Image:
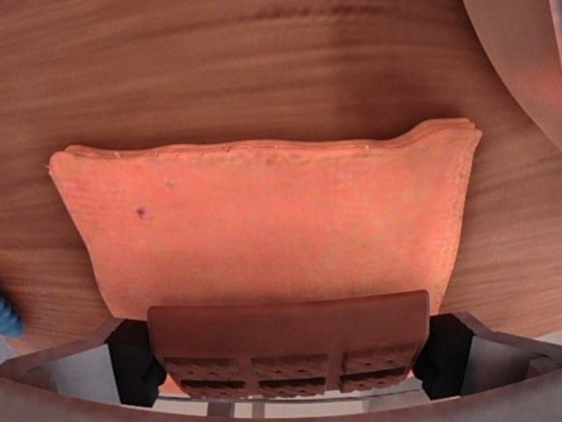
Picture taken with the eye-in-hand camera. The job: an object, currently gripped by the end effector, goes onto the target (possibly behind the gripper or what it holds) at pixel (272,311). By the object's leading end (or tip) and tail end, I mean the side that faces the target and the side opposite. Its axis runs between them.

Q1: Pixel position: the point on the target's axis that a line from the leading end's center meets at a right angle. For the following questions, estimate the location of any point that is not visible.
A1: (272, 340)

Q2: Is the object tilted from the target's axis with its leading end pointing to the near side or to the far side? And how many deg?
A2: 8° to the near side

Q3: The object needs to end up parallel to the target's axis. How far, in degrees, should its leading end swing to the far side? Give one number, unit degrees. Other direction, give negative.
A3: 8

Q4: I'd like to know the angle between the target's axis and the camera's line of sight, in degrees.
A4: 49

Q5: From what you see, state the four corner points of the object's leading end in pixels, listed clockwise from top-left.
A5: (144, 304), (430, 287), (402, 353), (183, 366)

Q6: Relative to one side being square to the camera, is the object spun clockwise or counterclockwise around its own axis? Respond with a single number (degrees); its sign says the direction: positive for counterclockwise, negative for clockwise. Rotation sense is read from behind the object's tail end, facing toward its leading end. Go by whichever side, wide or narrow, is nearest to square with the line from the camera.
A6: 1

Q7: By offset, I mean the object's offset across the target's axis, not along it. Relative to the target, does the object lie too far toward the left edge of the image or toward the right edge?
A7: It lies too far toward the right edge.

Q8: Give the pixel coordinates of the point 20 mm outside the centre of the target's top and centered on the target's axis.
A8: (273, 370)

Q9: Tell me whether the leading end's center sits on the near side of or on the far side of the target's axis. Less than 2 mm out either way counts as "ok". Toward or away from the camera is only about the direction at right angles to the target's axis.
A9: ok

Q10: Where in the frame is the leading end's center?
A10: (290, 338)

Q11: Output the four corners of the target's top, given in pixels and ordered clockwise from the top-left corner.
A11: (41, 156), (485, 125), (413, 382), (157, 394)

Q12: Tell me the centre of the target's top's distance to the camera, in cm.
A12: 10.4 cm

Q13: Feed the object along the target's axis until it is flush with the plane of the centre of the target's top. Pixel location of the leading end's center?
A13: (288, 310)

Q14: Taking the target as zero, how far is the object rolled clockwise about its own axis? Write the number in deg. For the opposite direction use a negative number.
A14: 0

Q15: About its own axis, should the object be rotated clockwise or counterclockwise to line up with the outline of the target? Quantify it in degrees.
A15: 0°
